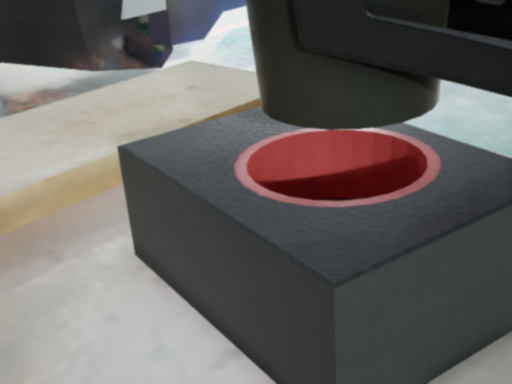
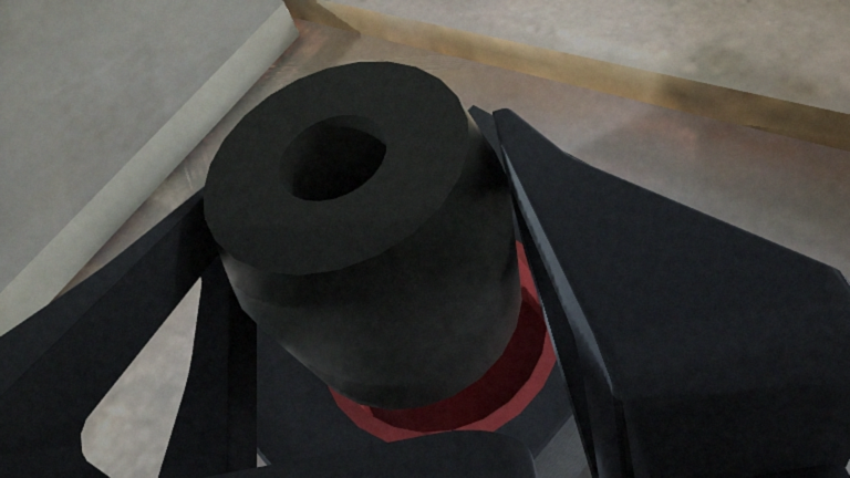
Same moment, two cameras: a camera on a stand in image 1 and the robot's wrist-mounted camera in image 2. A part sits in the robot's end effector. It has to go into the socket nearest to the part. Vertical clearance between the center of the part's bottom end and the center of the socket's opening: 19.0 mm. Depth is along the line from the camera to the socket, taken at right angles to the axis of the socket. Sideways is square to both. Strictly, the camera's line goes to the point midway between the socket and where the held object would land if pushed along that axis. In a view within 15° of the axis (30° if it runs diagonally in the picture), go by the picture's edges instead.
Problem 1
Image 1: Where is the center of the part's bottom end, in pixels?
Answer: [348, 99]

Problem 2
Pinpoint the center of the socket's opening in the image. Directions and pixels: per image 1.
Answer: [335, 161]

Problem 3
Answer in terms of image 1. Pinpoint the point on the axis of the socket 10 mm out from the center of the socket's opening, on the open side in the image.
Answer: [334, 128]

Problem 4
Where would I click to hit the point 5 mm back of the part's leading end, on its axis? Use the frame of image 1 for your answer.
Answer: [347, 81]

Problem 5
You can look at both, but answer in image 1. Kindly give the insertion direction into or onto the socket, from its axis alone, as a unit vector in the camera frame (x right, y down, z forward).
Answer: [0.07, 0.90, 0.43]

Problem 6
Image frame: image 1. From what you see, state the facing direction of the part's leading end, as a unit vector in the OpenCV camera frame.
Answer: [0.08, 0.90, 0.42]

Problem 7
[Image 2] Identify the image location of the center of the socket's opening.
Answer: [436, 324]

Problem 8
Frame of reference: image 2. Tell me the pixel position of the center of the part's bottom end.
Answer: [408, 300]

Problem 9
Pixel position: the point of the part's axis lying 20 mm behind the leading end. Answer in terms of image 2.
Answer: [380, 248]

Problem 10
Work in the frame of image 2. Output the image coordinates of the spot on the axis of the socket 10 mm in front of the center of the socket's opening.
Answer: [426, 304]

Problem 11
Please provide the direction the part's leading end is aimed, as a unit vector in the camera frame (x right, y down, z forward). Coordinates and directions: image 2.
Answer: [0.24, 0.57, 0.79]

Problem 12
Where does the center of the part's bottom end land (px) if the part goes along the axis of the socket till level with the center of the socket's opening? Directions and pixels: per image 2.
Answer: [430, 339]

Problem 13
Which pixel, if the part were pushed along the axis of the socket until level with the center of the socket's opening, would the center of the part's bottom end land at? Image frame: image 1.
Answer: [348, 163]

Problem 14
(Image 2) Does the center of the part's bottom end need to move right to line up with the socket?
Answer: yes

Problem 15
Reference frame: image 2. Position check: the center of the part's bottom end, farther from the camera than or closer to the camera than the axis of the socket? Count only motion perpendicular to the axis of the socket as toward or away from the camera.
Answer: closer

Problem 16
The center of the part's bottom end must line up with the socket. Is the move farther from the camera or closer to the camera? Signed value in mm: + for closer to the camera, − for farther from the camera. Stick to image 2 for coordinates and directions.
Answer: -3
